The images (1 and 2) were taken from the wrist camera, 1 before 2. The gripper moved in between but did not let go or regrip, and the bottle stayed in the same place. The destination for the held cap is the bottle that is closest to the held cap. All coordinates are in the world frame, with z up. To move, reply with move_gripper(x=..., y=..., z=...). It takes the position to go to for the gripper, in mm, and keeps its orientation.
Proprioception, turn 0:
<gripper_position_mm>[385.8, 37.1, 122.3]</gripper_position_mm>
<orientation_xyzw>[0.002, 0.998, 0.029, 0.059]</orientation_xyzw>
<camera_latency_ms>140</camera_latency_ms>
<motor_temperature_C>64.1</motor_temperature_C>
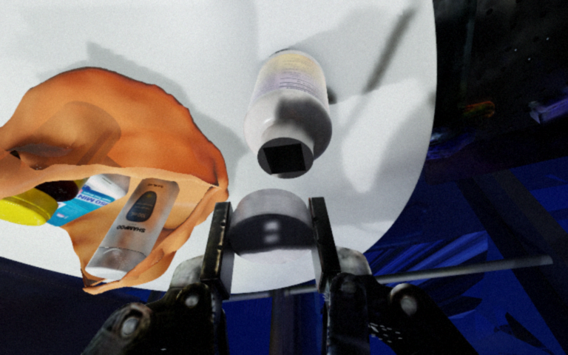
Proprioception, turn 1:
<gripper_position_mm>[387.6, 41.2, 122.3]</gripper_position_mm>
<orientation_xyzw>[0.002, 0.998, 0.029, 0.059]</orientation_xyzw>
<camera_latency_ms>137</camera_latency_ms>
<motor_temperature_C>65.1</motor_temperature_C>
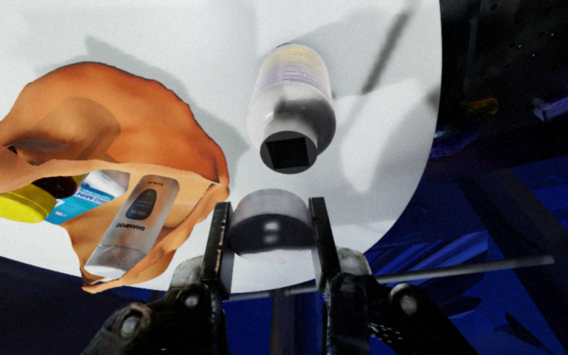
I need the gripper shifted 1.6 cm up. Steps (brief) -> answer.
Now at [387.6, 41.2, 122.3]
Move by [0.0, 0.0, 16.0]
x: 387.6 + 0.0 = 387.6
y: 41.2 + 0.0 = 41.2
z: 122.3 + 16.0 = 138.3
=> move_gripper(x=387.6, y=41.2, z=138.3)
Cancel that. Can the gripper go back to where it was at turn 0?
move_gripper(x=385.8, y=37.1, z=122.3)
